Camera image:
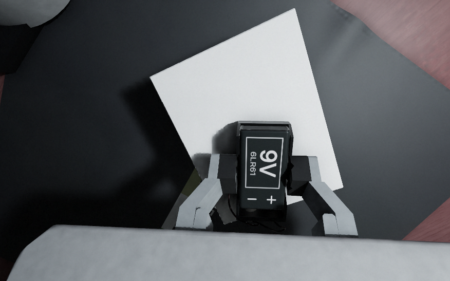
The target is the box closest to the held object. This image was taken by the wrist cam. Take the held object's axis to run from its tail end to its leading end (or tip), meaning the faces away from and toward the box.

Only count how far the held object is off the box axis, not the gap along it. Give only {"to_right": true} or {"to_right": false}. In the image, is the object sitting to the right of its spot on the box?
{"to_right": true}
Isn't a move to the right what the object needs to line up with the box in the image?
No
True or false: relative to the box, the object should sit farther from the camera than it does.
False
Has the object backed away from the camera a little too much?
Yes
